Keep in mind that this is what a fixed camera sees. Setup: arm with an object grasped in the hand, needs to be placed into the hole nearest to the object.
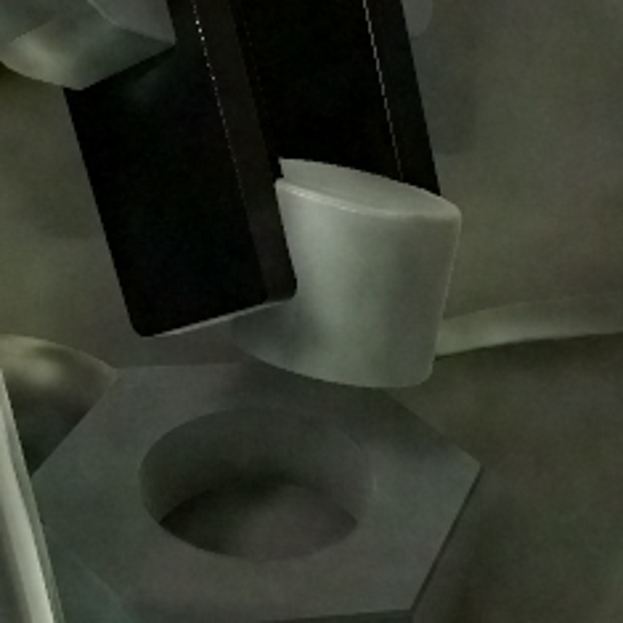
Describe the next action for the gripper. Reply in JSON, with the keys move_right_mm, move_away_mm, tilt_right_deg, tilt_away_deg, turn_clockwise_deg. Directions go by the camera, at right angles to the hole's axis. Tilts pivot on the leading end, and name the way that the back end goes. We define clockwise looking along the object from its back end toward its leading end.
{"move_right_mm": -8.1, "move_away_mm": -15.1, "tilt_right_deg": -9, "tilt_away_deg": -18, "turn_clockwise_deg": 0}
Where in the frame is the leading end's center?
(330, 351)
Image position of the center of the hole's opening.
(258, 478)
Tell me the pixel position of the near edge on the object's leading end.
(338, 384)
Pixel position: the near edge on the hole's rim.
(256, 558)
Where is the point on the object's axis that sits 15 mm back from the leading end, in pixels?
(354, 215)
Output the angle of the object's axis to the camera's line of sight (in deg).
74.6 deg
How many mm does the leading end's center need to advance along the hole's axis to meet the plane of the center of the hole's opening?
6.4 mm
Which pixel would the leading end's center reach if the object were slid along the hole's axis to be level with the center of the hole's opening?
(329, 399)
